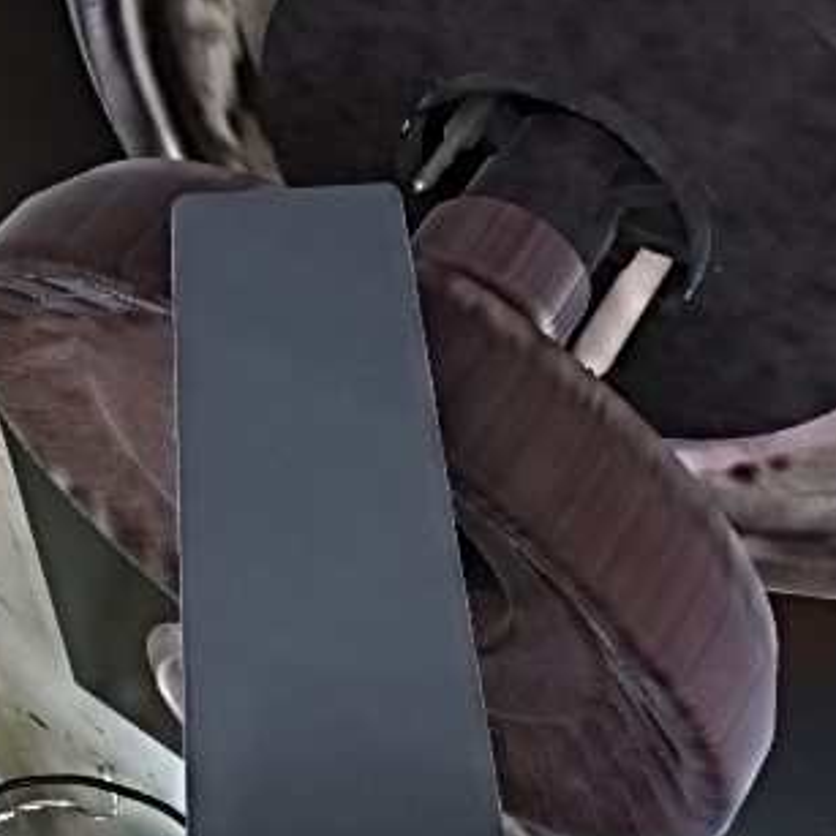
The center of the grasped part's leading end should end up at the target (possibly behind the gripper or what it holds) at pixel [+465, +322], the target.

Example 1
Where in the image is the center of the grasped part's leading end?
[364, 468]
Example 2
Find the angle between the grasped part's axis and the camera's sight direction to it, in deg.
68
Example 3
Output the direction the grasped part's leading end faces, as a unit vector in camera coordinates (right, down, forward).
[0.60, -0.71, 0.37]
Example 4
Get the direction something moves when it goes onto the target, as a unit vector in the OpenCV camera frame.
[0.57, -0.69, 0.44]
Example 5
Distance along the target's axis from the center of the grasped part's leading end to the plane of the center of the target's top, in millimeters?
30.1 mm
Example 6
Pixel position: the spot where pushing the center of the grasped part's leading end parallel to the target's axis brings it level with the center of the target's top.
[464, 323]
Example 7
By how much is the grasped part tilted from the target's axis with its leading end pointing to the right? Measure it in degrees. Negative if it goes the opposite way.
+1
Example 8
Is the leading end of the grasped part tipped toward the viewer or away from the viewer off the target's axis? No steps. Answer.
Toward
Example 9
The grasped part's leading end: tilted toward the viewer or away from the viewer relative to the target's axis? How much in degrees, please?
4° toward
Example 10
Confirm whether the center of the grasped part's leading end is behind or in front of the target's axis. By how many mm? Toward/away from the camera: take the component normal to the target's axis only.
0.2 mm behind
